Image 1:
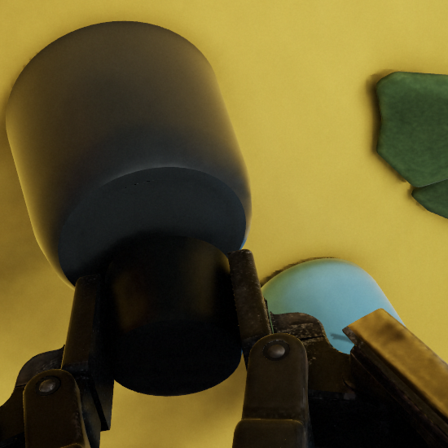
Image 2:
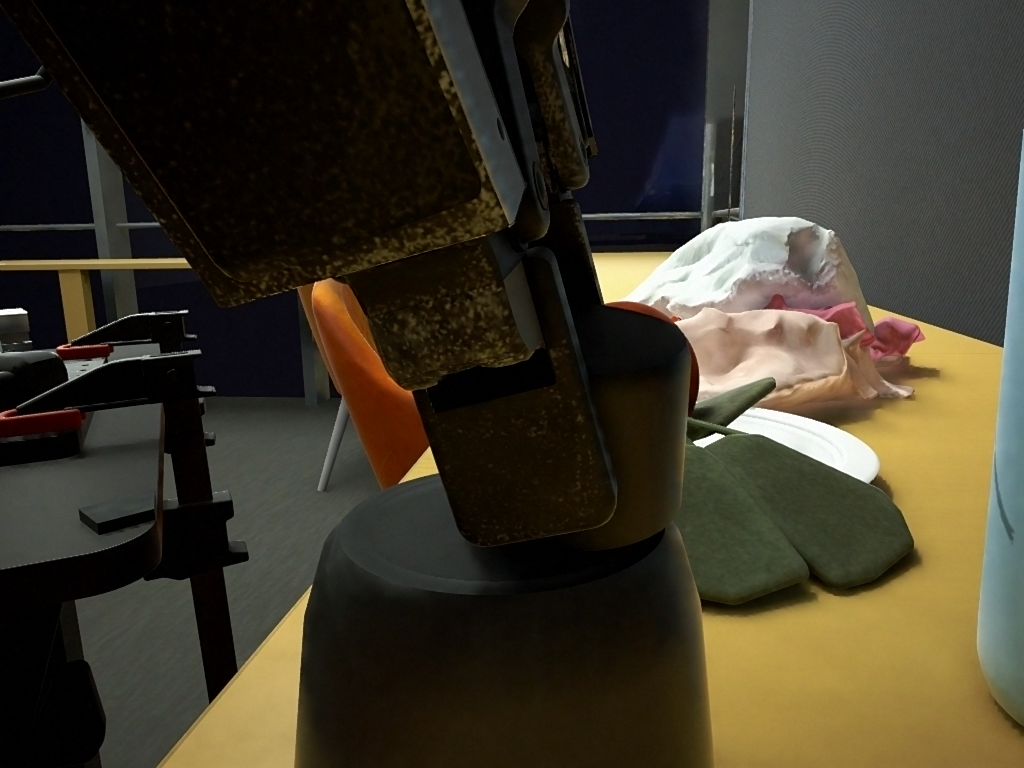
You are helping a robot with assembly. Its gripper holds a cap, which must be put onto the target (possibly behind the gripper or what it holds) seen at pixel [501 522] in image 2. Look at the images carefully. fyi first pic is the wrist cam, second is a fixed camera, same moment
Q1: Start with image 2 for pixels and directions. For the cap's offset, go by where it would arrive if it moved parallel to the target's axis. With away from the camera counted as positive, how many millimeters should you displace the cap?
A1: 0.8 mm
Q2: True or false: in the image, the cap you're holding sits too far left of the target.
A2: False
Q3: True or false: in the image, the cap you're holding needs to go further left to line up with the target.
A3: True
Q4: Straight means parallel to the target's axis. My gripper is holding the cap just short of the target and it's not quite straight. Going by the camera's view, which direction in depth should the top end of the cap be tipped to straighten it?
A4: Away from the camera
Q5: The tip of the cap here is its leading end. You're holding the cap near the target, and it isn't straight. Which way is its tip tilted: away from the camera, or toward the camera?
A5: away
